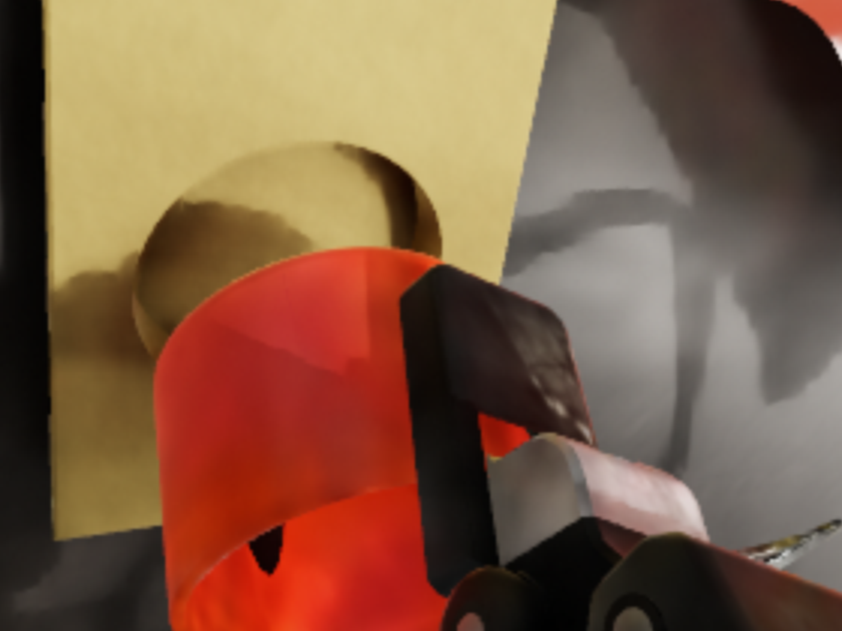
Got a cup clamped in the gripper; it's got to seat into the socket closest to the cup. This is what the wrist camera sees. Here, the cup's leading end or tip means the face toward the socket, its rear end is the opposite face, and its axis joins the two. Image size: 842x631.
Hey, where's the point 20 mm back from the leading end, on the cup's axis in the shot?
[353, 474]
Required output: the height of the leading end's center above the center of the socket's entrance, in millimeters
16.2
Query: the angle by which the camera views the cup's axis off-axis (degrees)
58
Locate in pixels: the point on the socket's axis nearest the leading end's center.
[319, 347]
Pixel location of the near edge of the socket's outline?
[242, 155]
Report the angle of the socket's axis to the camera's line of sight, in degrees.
41
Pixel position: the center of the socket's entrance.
[292, 279]
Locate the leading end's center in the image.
[320, 346]
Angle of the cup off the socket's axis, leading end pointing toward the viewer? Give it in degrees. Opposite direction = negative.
13
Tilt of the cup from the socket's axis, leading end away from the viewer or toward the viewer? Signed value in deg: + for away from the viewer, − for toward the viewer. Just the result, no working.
-13
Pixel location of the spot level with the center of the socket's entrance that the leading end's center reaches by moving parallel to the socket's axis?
[294, 279]
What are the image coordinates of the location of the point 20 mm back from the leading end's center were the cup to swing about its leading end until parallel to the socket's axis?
[362, 449]
